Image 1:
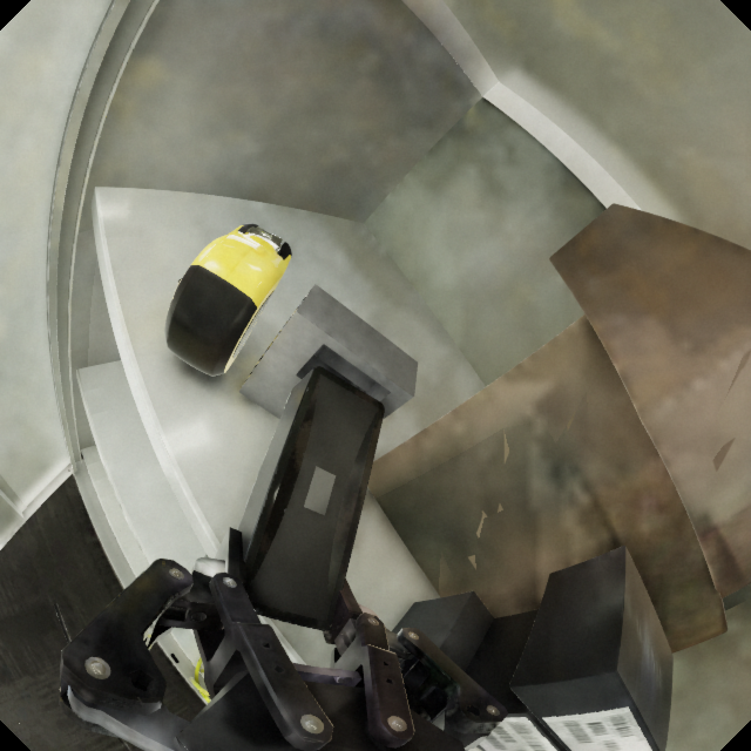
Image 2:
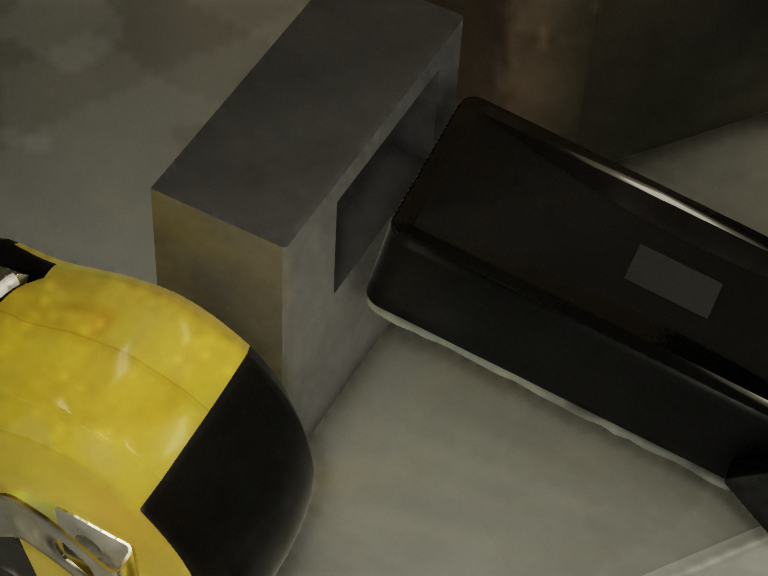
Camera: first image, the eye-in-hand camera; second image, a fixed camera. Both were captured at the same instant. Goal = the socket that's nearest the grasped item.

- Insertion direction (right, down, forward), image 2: [-0.88, -0.39, 0.28]
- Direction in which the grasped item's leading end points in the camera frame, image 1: [0.20, -0.76, 0.61]
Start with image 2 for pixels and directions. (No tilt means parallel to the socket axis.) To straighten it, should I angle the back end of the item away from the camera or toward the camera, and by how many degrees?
Toward the camera, 11.5 degrees
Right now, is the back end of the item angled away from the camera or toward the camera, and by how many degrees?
Away from the camera, 11.5 degrees
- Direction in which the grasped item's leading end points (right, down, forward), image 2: [-0.89, -0.44, 0.08]
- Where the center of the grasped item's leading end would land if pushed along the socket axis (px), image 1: [340, 388]
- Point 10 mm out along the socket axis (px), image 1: [338, 395]
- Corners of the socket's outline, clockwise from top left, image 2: [439, 68], [431, 161], [333, 294], [336, 202]
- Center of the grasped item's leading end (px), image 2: [411, 197]
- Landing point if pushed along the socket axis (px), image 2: [388, 187]
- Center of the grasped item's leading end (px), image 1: [338, 394]
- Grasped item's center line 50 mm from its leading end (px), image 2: [608, 294]
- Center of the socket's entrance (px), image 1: [342, 383]
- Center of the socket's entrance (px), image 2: [386, 181]
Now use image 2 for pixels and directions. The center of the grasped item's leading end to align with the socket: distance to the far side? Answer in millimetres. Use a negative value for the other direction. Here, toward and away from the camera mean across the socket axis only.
-3.5
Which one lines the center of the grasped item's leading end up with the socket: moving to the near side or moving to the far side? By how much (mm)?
Near side, 3.5 mm
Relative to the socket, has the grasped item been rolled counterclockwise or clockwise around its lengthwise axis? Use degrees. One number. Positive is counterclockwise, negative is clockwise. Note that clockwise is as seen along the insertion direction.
0.1
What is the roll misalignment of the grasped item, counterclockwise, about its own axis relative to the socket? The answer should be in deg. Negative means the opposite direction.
0.1
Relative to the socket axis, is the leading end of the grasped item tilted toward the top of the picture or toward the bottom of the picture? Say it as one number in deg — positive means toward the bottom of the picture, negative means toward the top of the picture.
-2.8
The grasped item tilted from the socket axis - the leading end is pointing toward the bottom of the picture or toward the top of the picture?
Up
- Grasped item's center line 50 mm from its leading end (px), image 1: [313, 474]
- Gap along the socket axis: 5.9 mm
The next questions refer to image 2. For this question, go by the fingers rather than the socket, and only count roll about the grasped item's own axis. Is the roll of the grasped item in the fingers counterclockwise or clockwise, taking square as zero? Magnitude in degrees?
Clockwise, 1.5 degrees
